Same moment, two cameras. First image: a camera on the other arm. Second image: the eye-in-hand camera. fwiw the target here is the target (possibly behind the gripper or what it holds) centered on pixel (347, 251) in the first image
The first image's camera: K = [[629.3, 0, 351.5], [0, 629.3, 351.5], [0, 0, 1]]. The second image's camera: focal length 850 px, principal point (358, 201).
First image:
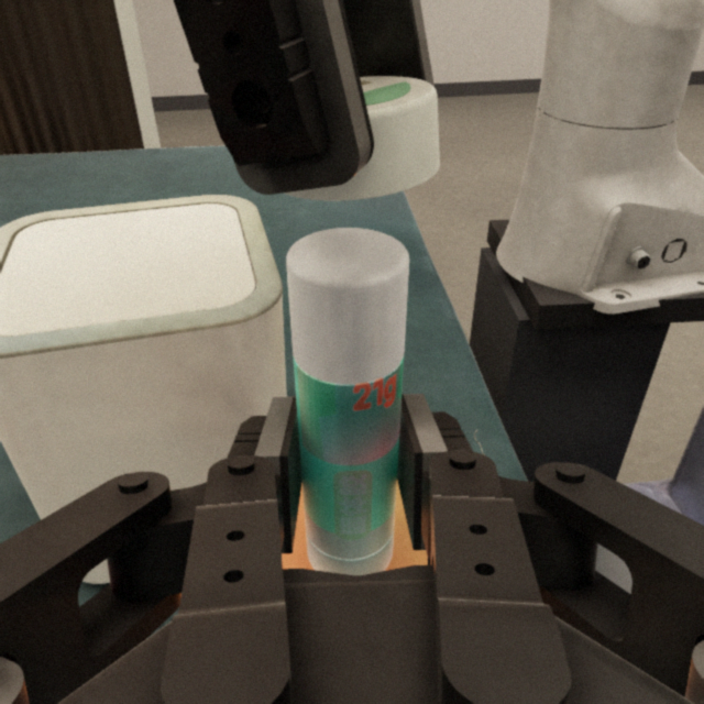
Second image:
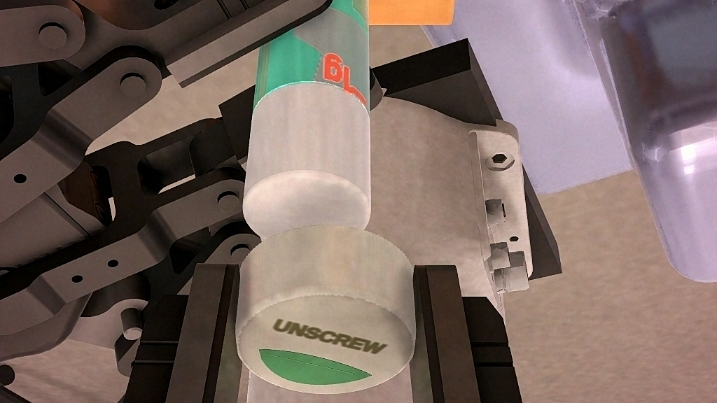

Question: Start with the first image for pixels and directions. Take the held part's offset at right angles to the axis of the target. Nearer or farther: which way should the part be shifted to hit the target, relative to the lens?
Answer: Nearer
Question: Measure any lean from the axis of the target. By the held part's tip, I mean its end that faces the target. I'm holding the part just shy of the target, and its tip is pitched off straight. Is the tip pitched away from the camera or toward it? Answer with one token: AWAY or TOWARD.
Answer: TOWARD
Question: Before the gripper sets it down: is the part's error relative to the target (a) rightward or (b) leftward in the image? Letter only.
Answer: a
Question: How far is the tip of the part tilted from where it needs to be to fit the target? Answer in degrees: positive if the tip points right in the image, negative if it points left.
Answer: +5°
